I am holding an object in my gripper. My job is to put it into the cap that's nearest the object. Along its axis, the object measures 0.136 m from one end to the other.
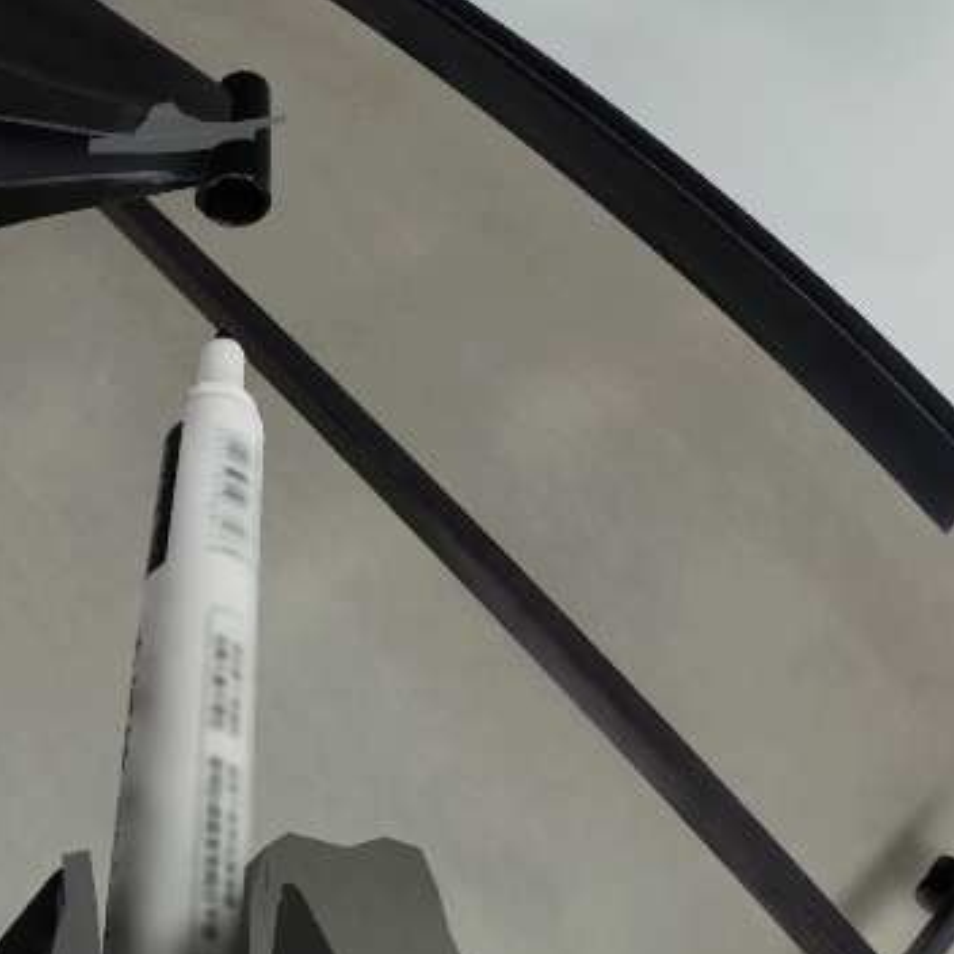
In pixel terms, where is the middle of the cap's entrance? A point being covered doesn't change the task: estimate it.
[234, 201]
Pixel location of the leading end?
[225, 328]
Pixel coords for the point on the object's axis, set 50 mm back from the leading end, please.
[205, 539]
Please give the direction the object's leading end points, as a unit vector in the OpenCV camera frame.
[-0.02, -0.74, 0.67]
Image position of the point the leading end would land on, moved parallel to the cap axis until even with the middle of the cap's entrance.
[234, 208]
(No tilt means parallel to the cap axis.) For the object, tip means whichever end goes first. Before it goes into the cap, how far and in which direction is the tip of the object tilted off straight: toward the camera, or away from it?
14° away from the camera
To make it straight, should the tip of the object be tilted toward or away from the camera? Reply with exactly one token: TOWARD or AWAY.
TOWARD
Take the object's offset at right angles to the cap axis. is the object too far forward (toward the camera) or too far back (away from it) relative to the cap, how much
too far back, 1.6 mm
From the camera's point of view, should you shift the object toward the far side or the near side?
The near side
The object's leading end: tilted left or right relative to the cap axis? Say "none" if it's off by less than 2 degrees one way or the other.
none
